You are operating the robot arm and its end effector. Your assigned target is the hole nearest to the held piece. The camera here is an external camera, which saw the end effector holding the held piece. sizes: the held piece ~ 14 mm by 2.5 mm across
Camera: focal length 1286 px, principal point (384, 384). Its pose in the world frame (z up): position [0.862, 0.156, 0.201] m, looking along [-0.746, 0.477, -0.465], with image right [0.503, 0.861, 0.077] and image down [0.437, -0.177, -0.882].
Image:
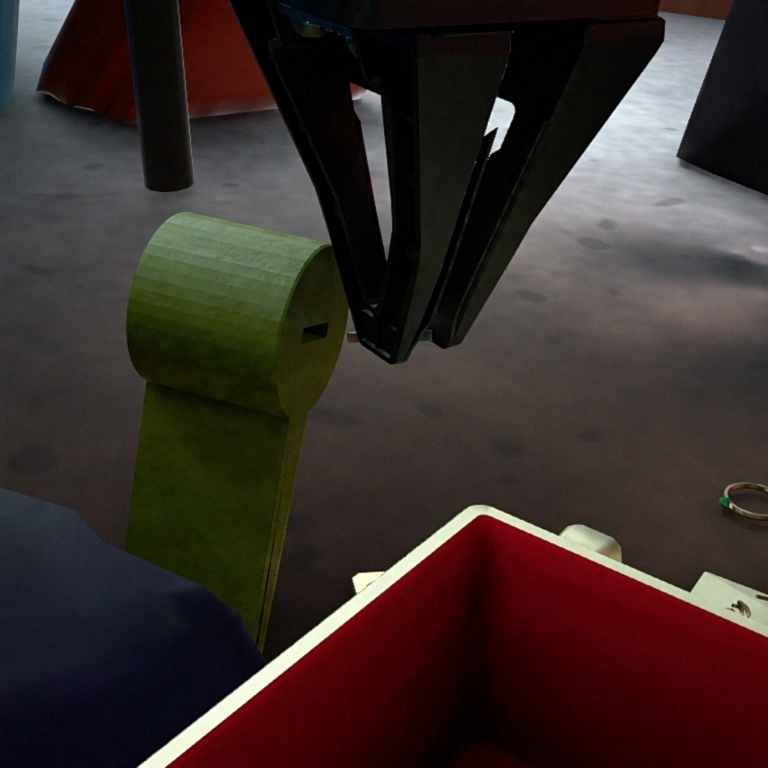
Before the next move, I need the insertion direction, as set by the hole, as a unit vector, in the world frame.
[-0.79, -0.62, 0.00]

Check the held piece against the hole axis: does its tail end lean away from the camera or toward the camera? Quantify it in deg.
Toward, 4 deg

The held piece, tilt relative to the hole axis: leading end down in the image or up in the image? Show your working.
Leading end at (348, 336)
20 mm back along its center line: (434, 334)
If it were straight, that would be at (433, 357)
The difference has a component of 22.3 px up in the image
At about 4.63 px/mm, that's 22.3 / 4.63 = 4.8 mm
Its tail end leans asin(4.8 / 20) = 14° that way, so its leading end points down in the image
=> Down

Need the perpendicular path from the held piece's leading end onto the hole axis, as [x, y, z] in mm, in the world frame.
[1.2, -1.6, 0.0]

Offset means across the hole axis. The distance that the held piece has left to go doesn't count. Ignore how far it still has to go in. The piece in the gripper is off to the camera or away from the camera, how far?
Away from the camera, 1.8 mm.

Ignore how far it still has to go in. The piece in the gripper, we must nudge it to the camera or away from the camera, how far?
To the camera, 1.8 mm.

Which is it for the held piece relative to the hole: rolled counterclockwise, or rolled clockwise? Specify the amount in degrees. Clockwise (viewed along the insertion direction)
Counterclockwise, 6 deg

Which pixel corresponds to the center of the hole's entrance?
(315, 332)

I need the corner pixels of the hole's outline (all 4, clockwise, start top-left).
(303, 327), (329, 321), (326, 337), (300, 344)

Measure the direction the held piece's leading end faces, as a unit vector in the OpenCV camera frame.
[-0.93, 0.01, 0.36]

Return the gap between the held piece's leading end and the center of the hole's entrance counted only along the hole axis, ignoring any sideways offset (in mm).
7.2 mm
